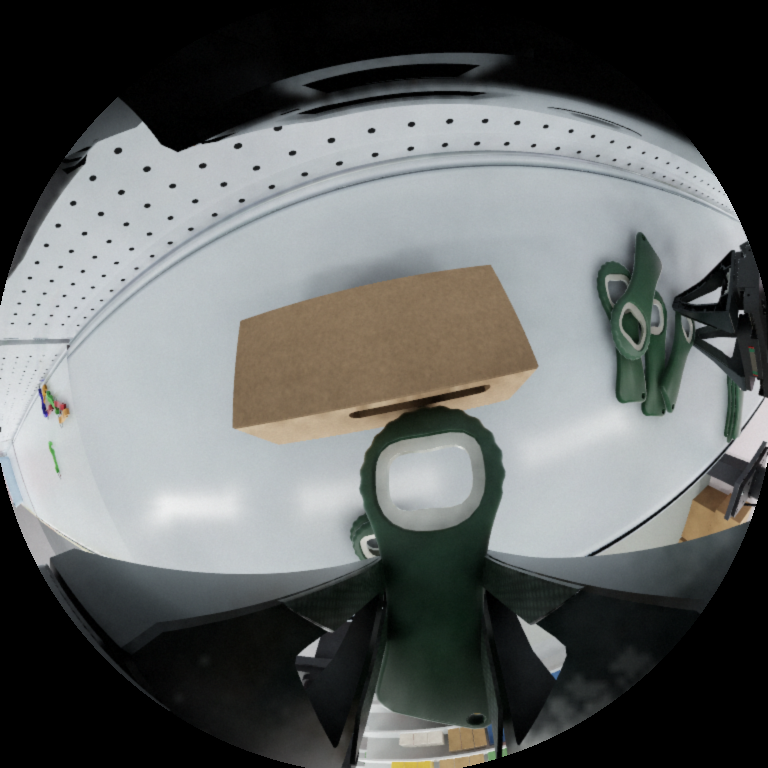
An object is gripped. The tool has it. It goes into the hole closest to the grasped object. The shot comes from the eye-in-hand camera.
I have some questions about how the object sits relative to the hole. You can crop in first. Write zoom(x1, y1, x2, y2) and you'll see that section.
zoom(220, 270, 650, 700)
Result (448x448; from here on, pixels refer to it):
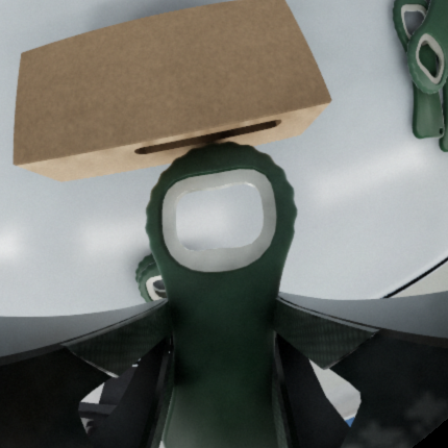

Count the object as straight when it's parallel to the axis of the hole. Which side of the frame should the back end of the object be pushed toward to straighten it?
Right

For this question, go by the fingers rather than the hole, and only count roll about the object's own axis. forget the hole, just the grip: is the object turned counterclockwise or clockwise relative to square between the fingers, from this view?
counterclockwise

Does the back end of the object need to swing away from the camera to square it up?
Yes

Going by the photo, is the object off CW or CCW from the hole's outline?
It's off 15° CCW.

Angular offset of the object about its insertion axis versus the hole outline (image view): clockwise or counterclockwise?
counterclockwise

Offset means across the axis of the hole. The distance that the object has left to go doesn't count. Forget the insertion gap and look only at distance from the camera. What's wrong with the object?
Too far from the camera.
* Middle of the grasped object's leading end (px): (210, 143)
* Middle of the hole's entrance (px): (209, 137)
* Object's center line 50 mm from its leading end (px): (225, 306)
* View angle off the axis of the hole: 73 degrees
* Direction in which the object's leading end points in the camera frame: [-0.03, -0.84, 0.55]

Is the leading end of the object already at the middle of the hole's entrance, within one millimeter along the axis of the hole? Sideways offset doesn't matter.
Yes
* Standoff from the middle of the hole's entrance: 0.06 cm
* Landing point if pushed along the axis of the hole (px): (210, 141)
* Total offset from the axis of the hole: 0.46 cm
